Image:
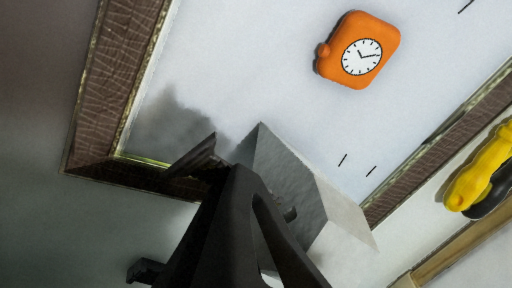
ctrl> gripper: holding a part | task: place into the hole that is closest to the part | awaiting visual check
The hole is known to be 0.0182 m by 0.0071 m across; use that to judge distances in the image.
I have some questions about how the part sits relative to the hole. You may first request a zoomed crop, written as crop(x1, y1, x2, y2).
crop(190, 90, 360, 260)
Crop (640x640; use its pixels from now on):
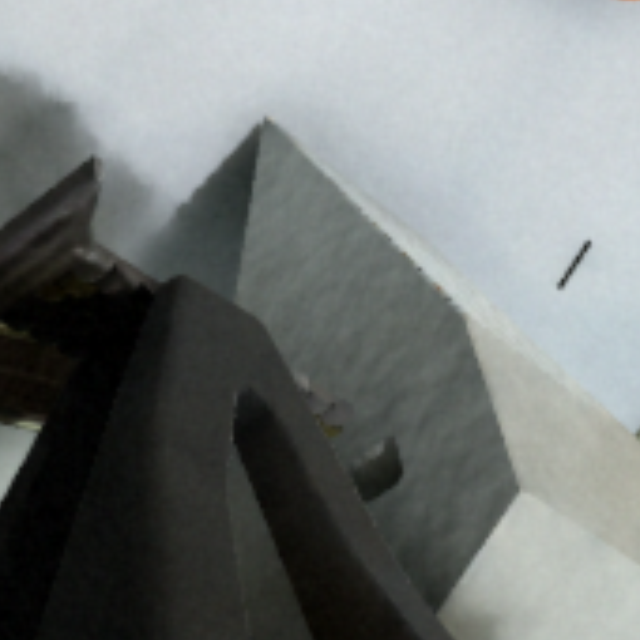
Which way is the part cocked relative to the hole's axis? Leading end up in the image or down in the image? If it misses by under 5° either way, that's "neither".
neither
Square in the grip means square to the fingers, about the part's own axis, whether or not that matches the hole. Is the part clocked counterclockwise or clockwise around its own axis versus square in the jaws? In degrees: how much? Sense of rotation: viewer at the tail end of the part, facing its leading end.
counterclockwise, 1°
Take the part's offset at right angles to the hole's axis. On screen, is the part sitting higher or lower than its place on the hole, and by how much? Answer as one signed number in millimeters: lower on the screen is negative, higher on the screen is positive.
+4 mm
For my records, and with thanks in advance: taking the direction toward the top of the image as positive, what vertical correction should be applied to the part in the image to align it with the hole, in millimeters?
-4 mm
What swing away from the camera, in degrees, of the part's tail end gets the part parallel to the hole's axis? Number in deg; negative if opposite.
1
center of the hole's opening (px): (345, 491)
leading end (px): (324, 439)
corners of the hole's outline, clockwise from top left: (289, 501), (394, 434), (405, 479), (297, 547)
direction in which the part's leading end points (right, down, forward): [0.67, 0.46, 0.58]
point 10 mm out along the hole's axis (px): (294, 462)
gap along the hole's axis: 0.7 cm
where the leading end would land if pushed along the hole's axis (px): (361, 461)
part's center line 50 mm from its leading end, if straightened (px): (21, 258)
